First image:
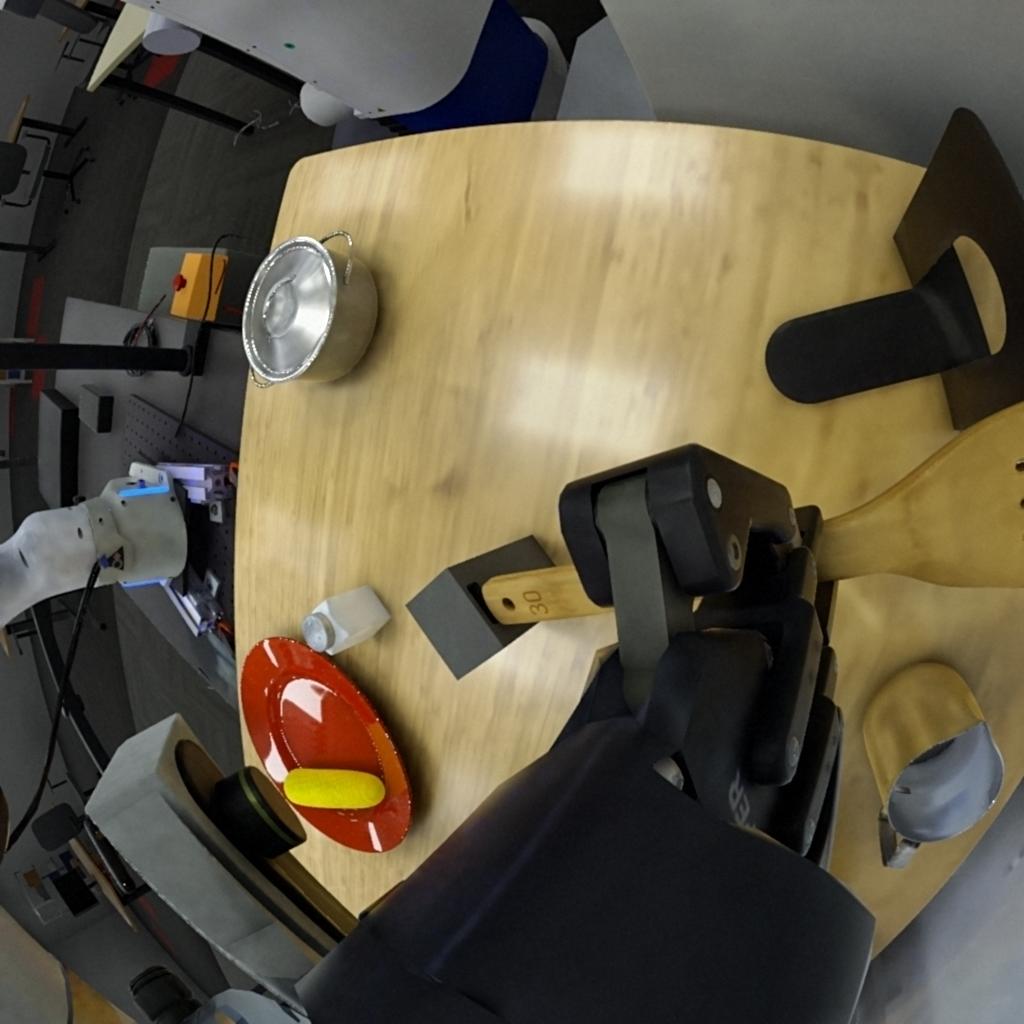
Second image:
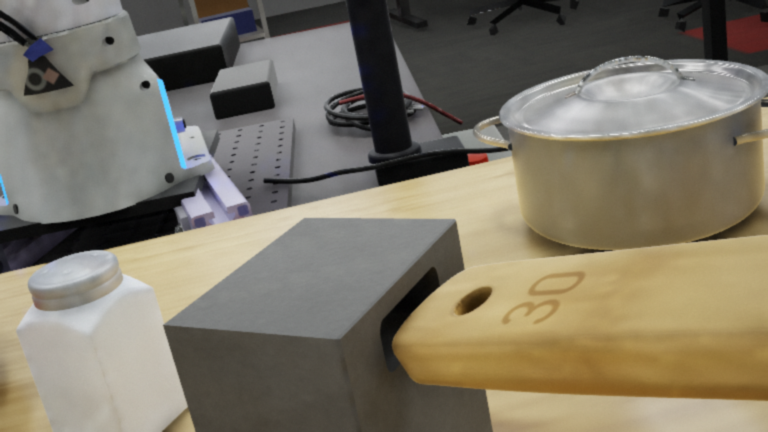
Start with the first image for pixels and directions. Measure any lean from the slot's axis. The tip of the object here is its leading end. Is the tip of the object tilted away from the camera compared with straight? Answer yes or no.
yes
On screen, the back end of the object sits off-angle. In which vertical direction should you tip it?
Up
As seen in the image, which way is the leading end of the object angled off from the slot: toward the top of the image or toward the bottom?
top
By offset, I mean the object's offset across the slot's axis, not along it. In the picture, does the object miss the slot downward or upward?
It misses downward in the picture.
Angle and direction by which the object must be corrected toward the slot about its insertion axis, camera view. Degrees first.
11.1° clockwise
